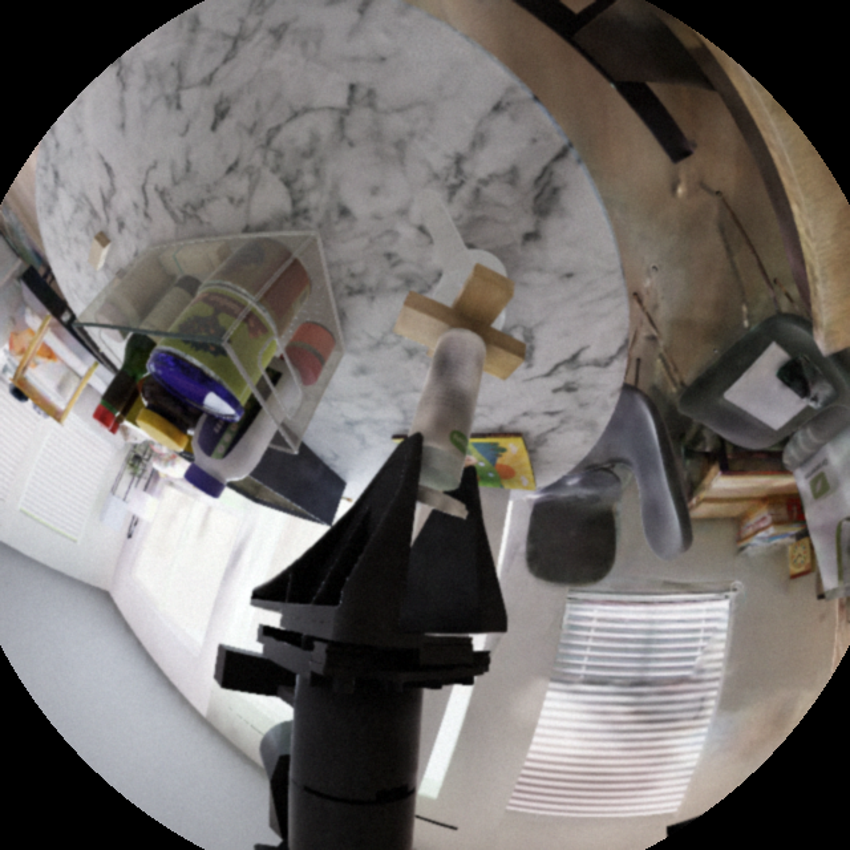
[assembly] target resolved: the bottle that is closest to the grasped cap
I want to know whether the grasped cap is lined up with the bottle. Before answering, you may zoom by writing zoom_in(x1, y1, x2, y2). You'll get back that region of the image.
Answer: zoom_in(370, 440, 510, 580)
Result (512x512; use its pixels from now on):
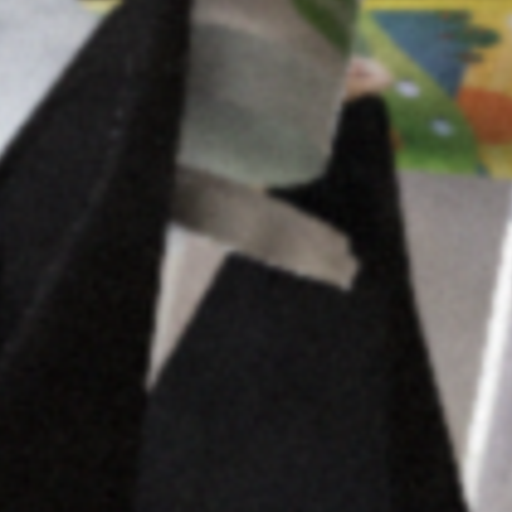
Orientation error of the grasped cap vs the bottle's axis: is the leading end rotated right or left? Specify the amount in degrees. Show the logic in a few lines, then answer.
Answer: Leading end at [228, 192]
10 mm back along its center line: [198, 269]
If it were straight, that would be at [207, 269]
The difference has a component of 8.6 px left
At about 8.51 px/mm, that's 8.6 / 8.51 = 1.0 mm
Its rear end leans asin(1.0 / 10) = 6° that way, so its leading end points right
Answer: Right, 6°
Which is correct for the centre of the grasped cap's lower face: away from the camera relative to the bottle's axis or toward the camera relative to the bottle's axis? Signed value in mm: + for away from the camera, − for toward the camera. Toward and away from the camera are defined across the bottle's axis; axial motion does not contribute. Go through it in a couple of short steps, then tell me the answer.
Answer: Leading end at [228, 192], bottle at [211, 143]
Gap along the axis ≈ 5.0 mm
Pushed straight on, it lands at [237, 154]
Its miss has a component of 4.7 px away from the camera
Scale that way ≈ 2.78 px/mm
Offset = 4.7 / 2.78 = 1.7 mm
Answer: 1.7
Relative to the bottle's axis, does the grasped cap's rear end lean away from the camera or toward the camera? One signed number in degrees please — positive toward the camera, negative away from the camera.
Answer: -11
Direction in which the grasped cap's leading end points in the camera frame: [0.35, -0.89, 0.29]
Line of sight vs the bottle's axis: 70°
